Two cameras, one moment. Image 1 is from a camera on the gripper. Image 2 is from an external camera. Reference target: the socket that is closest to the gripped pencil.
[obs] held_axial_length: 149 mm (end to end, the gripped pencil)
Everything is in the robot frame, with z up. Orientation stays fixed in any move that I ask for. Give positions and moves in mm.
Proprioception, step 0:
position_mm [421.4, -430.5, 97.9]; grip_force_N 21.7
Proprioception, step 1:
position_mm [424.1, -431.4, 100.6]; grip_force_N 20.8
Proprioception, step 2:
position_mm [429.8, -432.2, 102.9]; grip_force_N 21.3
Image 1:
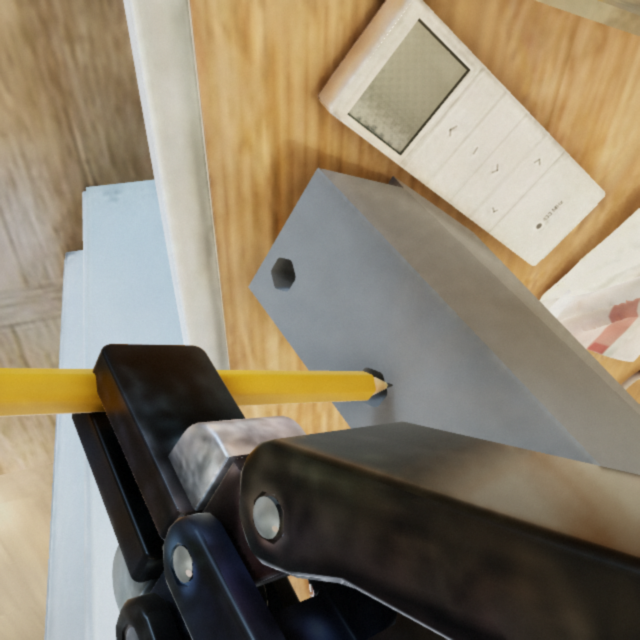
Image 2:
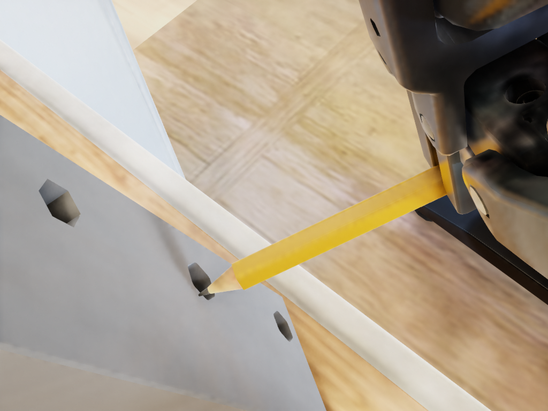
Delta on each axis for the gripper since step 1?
[5.7, -0.8, 2.3]
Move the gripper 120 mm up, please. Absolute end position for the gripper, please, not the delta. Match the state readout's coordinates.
[429.8, -432.2, 222.9]
